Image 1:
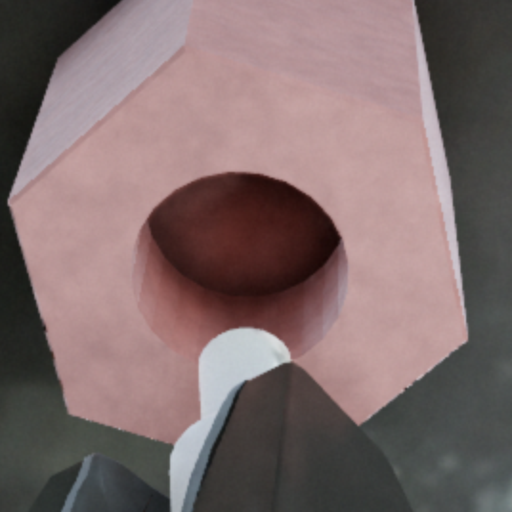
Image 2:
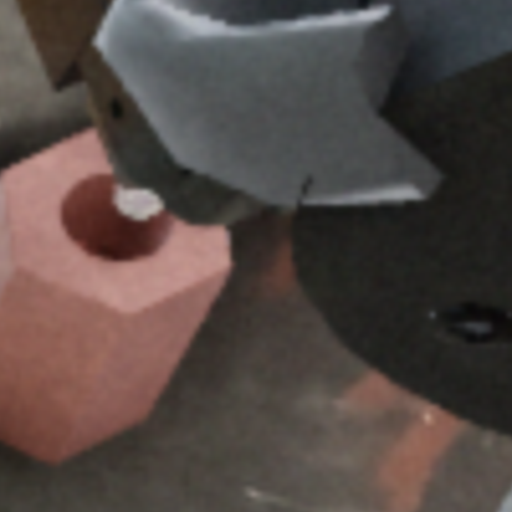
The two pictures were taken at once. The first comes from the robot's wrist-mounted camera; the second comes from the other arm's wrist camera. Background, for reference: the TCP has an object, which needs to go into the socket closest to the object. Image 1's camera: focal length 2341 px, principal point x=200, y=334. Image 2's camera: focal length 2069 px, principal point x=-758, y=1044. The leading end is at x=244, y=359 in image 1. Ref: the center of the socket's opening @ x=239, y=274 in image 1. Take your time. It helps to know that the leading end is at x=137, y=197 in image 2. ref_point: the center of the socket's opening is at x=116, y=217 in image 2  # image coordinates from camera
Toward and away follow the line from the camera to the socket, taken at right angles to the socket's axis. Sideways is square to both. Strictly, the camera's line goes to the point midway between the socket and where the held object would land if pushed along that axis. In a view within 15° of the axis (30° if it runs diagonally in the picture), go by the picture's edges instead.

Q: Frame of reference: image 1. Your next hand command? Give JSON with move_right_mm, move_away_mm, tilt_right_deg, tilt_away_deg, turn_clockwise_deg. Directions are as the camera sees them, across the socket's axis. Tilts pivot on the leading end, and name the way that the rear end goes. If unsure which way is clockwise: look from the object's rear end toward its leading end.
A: {"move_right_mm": -1.0, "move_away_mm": -3.6, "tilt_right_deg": -6, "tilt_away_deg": -16, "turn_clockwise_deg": 0}
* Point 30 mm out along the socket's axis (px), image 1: x=221, y=452
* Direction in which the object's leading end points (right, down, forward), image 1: [-0.03, -0.66, 0.75]
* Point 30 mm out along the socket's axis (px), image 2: x=192, y=61
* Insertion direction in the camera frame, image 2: [0.04, 0.36, 0.93]
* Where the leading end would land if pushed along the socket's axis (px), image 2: x=118, y=236
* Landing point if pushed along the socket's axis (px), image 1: x=248, y=316
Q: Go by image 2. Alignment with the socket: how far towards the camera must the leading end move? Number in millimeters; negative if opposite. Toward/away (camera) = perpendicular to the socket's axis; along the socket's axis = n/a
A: -3
